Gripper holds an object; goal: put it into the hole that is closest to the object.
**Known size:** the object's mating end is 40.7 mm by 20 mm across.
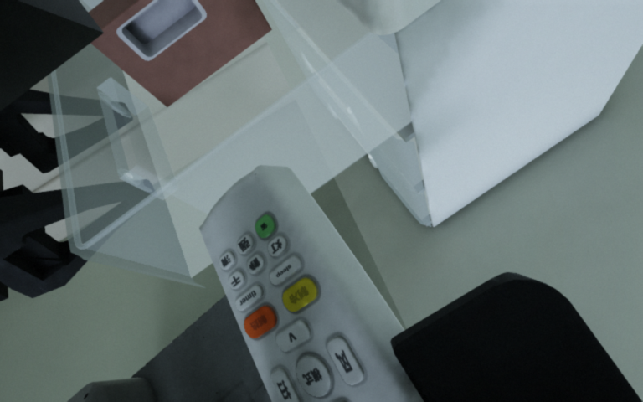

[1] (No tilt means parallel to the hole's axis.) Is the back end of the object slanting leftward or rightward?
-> It slants rightward.
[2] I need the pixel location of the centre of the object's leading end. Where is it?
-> (241, 192)
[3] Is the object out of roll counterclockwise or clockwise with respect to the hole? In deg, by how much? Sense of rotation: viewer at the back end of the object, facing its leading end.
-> counterclockwise, 24°
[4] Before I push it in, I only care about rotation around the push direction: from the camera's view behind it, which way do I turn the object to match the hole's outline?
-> Clockwise
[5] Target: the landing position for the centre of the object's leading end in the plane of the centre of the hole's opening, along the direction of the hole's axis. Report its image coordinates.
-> (161, 20)
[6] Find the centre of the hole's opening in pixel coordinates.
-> (163, 23)
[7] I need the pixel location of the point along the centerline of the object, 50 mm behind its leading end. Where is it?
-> (307, 315)
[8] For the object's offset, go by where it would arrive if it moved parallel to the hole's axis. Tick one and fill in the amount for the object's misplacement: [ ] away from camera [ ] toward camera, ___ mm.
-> Toward camera, 1.9 mm
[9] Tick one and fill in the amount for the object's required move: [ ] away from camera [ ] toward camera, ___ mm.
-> Away from camera, 1.9 mm
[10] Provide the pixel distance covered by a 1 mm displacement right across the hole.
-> 1.8
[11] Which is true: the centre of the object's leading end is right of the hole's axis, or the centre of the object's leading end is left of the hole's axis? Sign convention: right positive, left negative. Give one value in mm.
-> -0.3
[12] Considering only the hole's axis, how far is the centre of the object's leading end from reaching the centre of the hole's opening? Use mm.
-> 133.7 mm
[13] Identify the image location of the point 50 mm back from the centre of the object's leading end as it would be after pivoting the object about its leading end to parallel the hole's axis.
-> (298, 314)
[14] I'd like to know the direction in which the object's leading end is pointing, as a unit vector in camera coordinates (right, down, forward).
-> [-0.50, -0.82, 0.27]
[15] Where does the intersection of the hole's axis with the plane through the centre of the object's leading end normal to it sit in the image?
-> (243, 194)
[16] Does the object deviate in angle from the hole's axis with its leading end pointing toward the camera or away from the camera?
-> toward
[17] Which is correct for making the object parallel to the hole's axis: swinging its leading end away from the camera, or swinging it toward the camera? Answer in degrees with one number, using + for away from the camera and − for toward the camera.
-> +14
